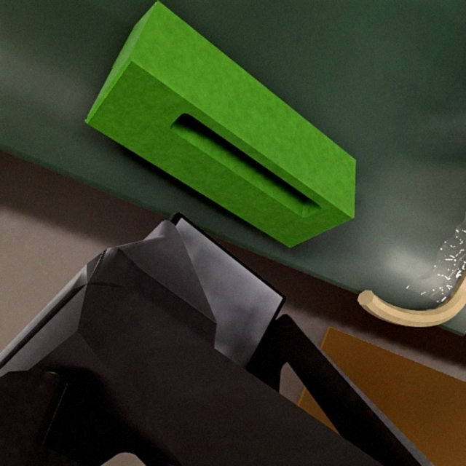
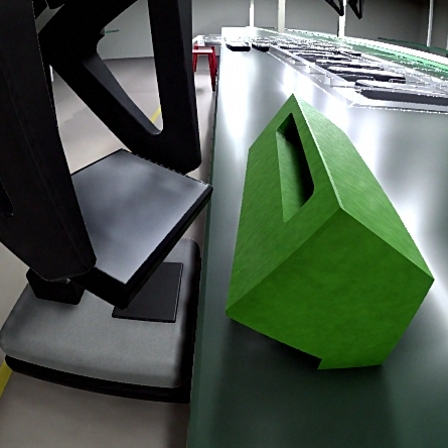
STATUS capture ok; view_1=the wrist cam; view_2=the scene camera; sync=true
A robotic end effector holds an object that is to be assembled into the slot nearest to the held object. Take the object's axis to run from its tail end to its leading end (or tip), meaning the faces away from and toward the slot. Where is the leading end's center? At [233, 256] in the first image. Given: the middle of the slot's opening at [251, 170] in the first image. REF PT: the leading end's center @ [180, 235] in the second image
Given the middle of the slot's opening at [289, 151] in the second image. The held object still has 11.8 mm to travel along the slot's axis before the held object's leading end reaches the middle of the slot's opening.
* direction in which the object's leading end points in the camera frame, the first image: [0.49, -0.80, 0.36]

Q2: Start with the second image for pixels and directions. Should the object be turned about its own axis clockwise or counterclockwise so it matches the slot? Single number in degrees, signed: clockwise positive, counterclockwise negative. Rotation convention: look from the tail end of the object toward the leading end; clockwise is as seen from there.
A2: 1

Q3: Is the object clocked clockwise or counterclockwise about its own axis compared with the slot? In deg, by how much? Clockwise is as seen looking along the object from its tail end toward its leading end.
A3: 1 deg counterclockwise
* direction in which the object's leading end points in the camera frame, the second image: [0.92, 0.36, -0.19]
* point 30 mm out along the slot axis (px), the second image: [191, 82]

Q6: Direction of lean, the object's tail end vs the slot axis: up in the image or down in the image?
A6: down

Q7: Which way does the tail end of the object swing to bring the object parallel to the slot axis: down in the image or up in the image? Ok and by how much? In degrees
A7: 12 deg up

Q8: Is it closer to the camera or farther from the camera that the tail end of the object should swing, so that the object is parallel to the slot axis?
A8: closer

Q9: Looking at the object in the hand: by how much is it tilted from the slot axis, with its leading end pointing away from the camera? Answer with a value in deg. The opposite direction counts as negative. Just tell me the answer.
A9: -18
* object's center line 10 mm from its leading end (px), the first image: [218, 280]
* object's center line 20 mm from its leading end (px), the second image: [110, 201]

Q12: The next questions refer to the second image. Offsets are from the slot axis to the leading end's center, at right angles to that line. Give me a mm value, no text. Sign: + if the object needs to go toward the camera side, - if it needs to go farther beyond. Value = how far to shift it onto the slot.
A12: -2.7

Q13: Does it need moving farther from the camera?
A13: Yes.
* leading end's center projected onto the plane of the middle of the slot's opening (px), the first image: [238, 228]

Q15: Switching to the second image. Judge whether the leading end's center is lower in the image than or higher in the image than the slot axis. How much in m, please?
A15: 0.0317 m lower
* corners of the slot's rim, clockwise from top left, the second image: [291, 111], [315, 191], [283, 225], [275, 131]
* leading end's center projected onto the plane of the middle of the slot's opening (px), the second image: [221, 260]
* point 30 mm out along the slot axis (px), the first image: [234, 255]

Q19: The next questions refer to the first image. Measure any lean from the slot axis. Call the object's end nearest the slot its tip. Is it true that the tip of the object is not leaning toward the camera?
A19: No

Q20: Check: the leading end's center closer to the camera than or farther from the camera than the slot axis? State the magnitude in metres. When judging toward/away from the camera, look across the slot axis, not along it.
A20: 0.0318 m farther
